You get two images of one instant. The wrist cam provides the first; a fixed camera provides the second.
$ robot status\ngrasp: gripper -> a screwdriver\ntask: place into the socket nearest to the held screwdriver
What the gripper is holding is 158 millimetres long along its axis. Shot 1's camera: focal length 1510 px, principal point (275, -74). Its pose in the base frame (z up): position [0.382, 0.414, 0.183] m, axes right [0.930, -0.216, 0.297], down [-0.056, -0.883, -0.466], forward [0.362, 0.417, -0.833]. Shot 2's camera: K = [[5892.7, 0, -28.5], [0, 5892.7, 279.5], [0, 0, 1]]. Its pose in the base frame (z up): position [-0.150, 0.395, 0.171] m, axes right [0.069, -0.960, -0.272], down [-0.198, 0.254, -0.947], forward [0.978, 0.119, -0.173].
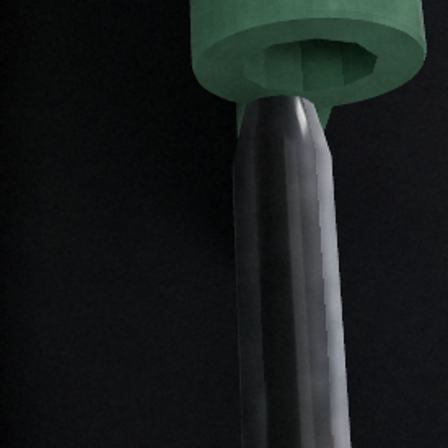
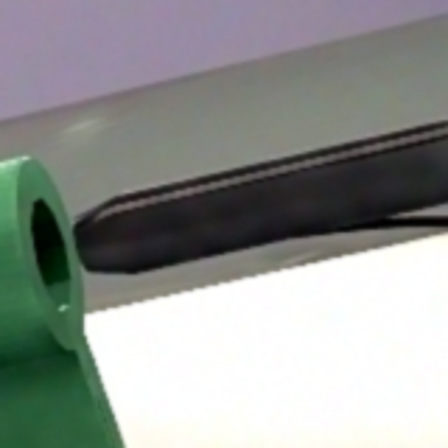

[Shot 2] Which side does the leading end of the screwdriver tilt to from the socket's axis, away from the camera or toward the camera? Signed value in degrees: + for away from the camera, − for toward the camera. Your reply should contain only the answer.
0
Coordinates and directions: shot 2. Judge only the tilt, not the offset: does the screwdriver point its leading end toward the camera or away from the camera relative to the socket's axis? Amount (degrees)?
0°
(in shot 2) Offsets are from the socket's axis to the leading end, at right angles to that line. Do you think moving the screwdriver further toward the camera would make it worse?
Yes
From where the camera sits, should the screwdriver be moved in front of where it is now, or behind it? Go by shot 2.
behind
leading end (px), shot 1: (278, 108)
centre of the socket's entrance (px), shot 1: (309, 66)
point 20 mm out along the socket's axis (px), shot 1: (326, 296)
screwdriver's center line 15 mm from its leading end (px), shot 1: (287, 285)
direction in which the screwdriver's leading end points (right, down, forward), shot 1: [-0.05, -0.88, 0.47]
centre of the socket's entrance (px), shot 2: (51, 254)
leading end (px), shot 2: (83, 243)
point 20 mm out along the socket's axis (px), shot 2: (239, 210)
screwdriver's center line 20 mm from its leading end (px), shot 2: (273, 200)
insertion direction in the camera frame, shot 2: [-0.93, 0.22, 0.28]
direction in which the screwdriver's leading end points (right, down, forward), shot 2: [-0.93, 0.21, 0.29]
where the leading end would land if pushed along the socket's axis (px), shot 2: (41, 253)
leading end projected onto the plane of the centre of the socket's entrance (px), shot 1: (275, 59)
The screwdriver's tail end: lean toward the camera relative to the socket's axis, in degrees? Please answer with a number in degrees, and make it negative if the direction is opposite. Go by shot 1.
0
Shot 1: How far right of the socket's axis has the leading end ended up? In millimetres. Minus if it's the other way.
-3
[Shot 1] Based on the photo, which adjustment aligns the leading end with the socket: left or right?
right
